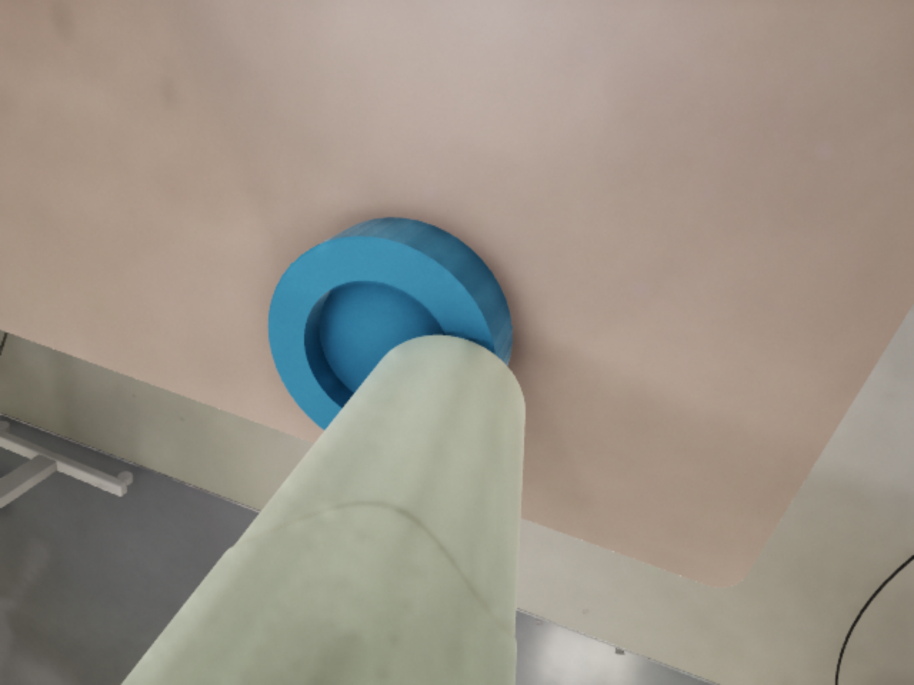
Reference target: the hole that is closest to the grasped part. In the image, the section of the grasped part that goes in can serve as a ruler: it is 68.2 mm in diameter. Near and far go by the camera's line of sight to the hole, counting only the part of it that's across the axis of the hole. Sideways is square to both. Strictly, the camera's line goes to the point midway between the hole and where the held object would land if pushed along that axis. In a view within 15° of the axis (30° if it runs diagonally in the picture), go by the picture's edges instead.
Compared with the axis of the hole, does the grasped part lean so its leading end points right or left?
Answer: left

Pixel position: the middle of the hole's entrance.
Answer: [376, 357]

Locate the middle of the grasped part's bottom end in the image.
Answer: [446, 402]

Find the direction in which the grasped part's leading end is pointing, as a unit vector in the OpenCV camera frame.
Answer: [0.19, -0.46, 0.87]

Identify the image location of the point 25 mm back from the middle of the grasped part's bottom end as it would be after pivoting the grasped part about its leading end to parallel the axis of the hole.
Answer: [427, 434]

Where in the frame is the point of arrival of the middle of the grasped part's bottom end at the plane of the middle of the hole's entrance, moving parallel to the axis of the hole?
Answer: [448, 399]
